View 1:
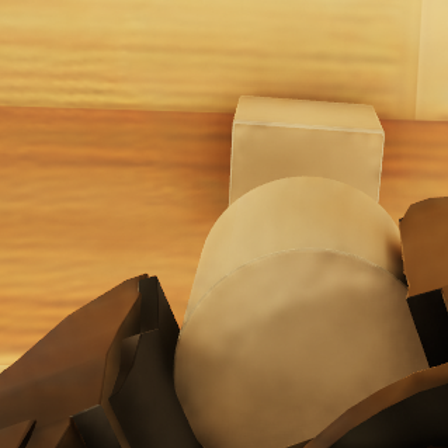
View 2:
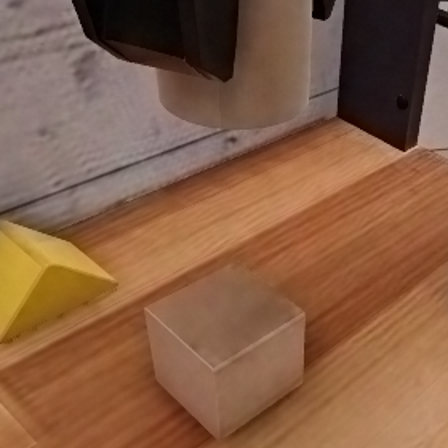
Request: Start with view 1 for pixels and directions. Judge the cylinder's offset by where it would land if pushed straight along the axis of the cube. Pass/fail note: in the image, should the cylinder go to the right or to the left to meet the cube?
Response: To the right
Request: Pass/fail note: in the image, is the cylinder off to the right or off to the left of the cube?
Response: Off to the left
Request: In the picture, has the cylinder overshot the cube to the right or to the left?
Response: It has overshot to the left.
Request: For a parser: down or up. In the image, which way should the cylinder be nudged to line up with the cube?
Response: down
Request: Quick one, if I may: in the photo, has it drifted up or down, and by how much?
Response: Up, 6 mm
